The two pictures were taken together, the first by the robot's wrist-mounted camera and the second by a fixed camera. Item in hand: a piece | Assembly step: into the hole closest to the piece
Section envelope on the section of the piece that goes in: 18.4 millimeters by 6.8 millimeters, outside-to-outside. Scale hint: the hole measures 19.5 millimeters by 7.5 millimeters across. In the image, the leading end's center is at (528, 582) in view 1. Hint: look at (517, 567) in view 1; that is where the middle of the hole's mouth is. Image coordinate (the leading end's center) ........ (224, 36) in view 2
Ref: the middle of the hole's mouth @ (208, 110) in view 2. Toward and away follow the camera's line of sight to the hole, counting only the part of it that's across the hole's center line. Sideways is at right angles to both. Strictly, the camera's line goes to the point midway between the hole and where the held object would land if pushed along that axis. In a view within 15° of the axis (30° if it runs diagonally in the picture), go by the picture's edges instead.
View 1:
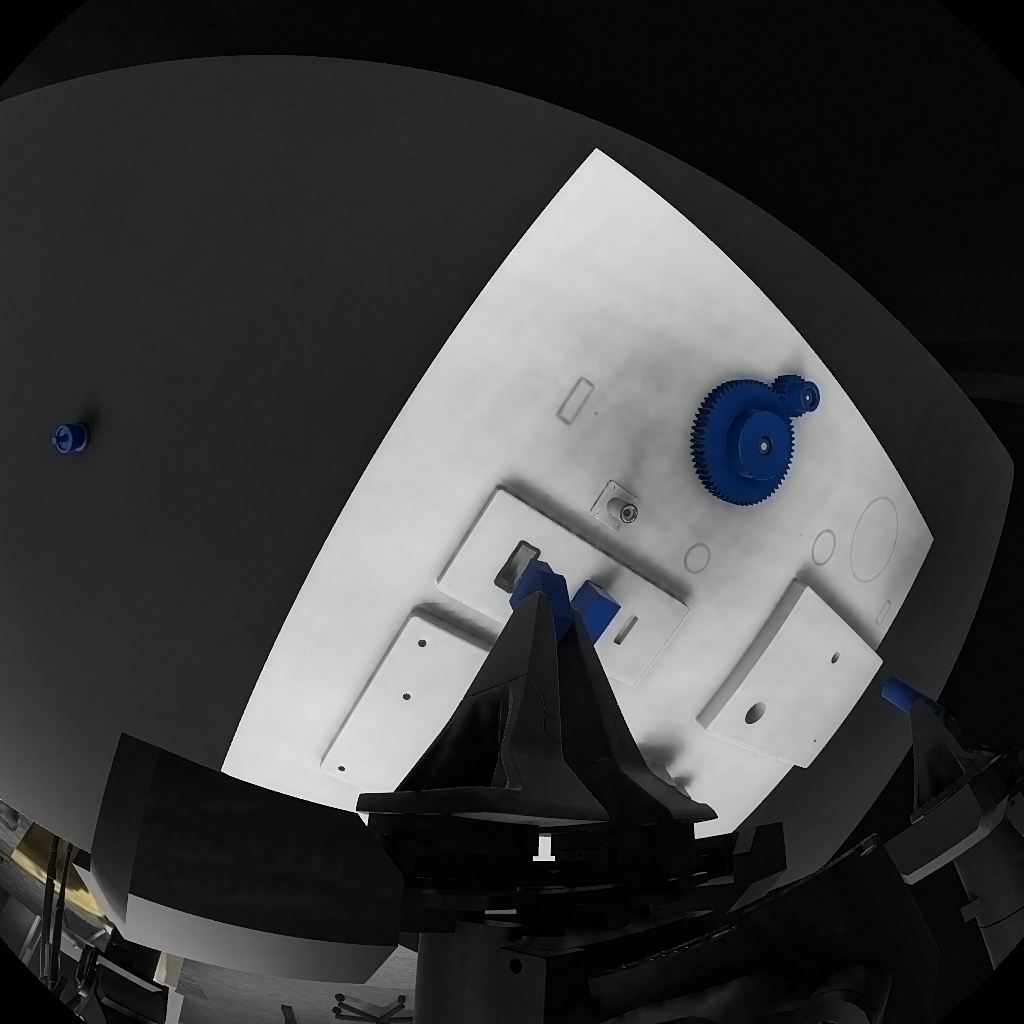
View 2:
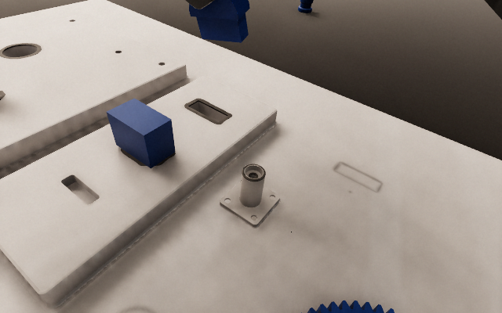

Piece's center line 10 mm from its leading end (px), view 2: (219, 11)
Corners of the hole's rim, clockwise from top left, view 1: (522, 544), (537, 552), (512, 589), (497, 582)

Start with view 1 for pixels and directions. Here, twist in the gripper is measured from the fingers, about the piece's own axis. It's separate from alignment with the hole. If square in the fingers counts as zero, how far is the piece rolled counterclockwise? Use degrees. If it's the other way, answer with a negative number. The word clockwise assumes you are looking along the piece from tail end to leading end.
13
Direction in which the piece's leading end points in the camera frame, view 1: [-0.26, -0.41, 0.87]
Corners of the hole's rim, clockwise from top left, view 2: (187, 106), (198, 99), (228, 115), (218, 122)
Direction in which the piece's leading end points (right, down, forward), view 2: [0.13, 0.67, 0.73]

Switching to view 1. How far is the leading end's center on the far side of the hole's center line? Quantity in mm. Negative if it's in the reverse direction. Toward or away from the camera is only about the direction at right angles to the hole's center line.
-8

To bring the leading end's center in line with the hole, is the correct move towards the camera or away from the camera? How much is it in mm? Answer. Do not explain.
Away, 8 mm
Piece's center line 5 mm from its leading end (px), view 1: (532, 590)
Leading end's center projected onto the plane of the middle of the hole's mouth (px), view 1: (509, 552)
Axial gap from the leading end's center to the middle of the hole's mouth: 35 mm

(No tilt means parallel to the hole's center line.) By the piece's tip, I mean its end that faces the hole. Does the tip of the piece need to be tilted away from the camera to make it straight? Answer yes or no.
yes

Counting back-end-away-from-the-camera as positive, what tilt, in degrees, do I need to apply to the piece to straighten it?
-13 degrees
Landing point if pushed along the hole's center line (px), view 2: (223, 108)
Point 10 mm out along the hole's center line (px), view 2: (207, 92)
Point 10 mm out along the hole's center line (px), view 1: (522, 575)

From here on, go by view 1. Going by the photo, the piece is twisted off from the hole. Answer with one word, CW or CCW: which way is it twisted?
CCW

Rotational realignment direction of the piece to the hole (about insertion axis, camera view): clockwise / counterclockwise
clockwise

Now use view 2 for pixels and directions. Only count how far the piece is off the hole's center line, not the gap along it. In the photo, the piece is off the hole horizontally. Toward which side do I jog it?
The left side

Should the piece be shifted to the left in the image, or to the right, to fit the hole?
It should be shifted to the left.
